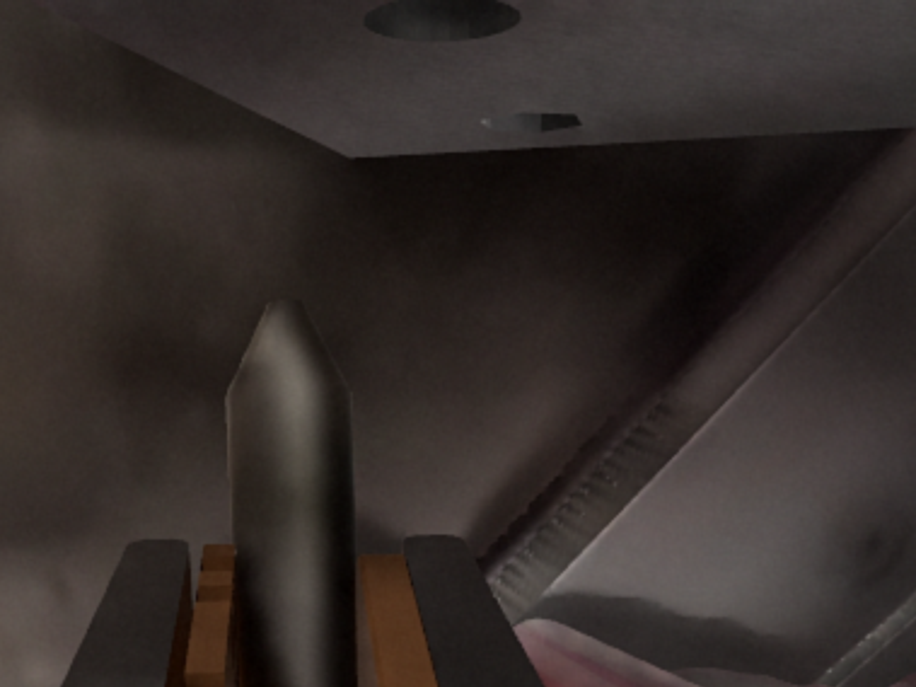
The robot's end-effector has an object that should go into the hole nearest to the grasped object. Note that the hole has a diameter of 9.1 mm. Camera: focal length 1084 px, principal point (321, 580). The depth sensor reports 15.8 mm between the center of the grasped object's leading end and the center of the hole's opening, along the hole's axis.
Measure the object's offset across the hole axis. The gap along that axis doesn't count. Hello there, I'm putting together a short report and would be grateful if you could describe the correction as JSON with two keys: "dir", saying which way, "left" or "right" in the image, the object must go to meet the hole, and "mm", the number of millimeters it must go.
{"dir": "right", "mm": 9.4}
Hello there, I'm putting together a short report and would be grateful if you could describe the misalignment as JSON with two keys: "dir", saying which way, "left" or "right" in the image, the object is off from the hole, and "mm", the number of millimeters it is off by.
{"dir": "left", "mm": 9.4}
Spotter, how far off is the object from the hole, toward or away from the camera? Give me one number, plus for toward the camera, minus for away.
-5.7 mm
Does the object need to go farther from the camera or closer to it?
Closer to the camera, by 5.7 mm.
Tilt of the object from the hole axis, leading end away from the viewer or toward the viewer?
away
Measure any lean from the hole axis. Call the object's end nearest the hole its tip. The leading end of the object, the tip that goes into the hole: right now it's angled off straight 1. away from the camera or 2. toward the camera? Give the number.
1
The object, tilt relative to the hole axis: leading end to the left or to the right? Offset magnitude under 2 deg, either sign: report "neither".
left
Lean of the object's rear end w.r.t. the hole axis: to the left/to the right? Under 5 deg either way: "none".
none
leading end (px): (285, 303)
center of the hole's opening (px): (441, 20)
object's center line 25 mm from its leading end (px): (298, 677)
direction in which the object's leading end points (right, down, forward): [-0.03, -1.00, -0.03]
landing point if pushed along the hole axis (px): (285, 46)
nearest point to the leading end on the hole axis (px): (433, 301)
